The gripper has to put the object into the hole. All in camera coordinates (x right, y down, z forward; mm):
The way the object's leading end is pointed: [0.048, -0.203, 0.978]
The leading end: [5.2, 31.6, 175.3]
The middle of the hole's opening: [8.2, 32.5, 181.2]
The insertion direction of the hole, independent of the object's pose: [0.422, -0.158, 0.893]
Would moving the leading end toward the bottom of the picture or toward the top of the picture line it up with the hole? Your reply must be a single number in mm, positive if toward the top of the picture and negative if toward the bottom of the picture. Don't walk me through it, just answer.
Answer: -2
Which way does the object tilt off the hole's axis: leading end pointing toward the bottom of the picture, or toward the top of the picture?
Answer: Up
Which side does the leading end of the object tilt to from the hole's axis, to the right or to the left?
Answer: Left
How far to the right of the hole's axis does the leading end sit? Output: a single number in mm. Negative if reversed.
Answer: 0
